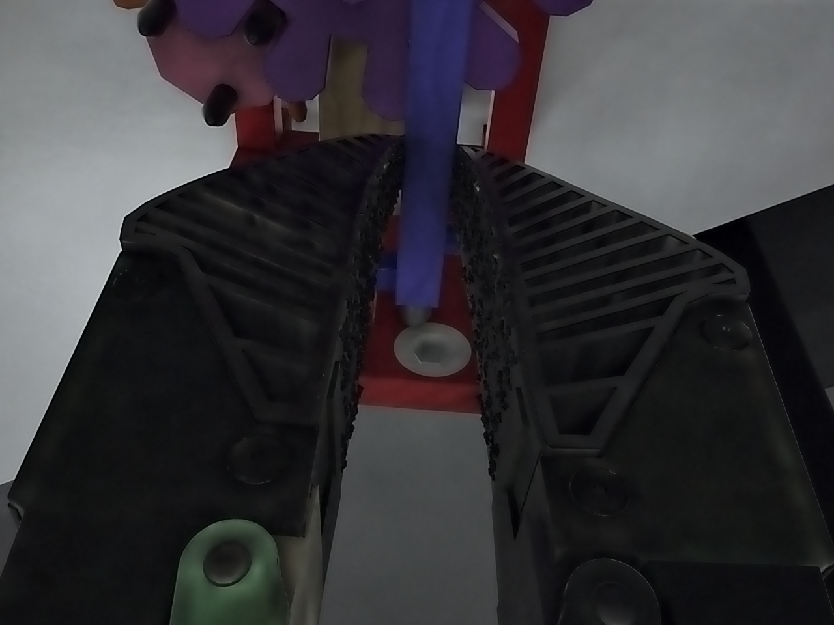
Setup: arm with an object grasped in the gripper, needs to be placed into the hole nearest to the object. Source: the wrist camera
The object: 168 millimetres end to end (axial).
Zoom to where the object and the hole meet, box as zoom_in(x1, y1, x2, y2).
zoom_in(280, 210, 510, 440)
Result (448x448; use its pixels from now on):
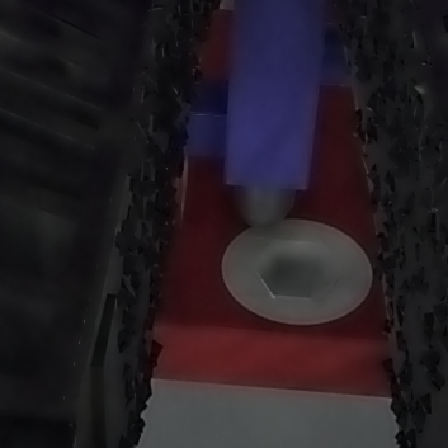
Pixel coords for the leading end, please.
(262, 214)
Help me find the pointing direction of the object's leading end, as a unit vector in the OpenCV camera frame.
[-0.06, 0.68, 0.73]
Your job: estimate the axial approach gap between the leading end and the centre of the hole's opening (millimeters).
3 mm
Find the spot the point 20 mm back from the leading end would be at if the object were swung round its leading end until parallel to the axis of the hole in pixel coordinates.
(276, 53)
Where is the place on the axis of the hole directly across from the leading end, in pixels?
(299, 247)
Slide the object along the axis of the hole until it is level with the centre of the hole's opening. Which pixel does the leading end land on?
(260, 238)
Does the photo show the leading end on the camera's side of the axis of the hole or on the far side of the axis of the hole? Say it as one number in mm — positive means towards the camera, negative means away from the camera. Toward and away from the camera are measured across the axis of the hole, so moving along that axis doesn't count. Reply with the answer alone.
-4
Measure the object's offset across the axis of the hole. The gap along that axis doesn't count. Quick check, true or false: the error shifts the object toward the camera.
False
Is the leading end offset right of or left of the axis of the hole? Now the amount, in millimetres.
Left, 4 mm
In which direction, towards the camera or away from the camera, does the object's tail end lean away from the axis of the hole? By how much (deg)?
Towards, 5 degrees
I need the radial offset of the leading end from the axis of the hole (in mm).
6 mm
